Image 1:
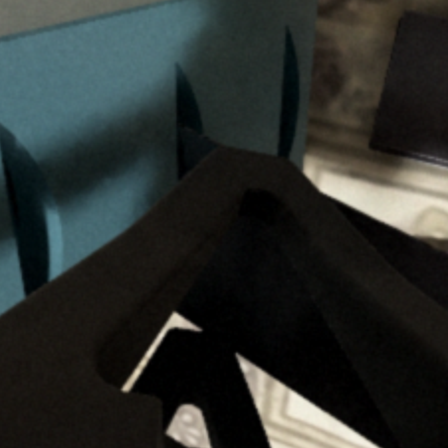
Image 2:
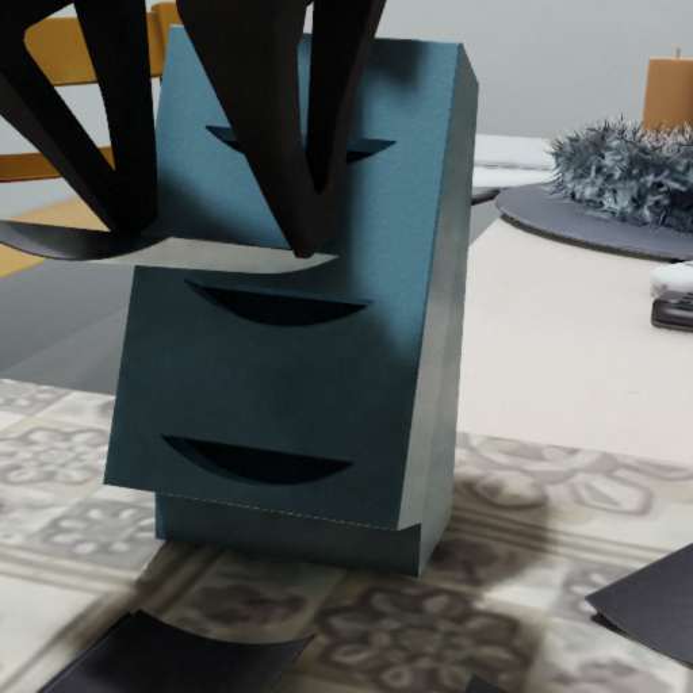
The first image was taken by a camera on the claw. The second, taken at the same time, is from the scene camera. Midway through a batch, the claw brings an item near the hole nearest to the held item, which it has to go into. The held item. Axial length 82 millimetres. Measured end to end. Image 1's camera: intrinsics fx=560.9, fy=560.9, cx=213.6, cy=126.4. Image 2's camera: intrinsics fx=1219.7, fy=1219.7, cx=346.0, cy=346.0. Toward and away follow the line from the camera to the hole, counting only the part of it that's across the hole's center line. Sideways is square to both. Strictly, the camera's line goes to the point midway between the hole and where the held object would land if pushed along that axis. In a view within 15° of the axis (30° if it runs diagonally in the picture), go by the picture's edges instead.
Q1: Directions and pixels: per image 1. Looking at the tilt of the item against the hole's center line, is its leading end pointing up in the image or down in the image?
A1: up
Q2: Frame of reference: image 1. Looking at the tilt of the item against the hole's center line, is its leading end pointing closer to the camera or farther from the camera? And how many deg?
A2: closer, 12°
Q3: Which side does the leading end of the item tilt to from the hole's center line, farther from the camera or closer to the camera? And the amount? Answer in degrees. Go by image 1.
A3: closer, 12°
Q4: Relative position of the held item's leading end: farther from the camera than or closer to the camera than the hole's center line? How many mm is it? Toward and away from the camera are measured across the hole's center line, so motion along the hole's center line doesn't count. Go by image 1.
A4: closer, 4 mm
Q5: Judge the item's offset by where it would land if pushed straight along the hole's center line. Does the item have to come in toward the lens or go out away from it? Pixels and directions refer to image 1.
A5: out
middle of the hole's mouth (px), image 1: [191, 162]
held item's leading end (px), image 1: [175, 213]
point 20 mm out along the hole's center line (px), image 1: [257, 191]
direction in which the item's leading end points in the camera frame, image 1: [-0.82, -0.39, 0.42]
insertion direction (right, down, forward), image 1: [-0.75, -0.29, 0.59]
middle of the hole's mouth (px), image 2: [274, 307]
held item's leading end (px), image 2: [250, 259]
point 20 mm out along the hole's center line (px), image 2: [252, 298]
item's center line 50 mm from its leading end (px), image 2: [146, 250]
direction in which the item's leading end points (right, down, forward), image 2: [0.39, -0.02, 0.92]
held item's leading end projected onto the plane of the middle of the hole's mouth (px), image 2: [256, 262]
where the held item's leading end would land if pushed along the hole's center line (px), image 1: [158, 204]
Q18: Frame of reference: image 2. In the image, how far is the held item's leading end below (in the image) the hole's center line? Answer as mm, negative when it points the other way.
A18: -9
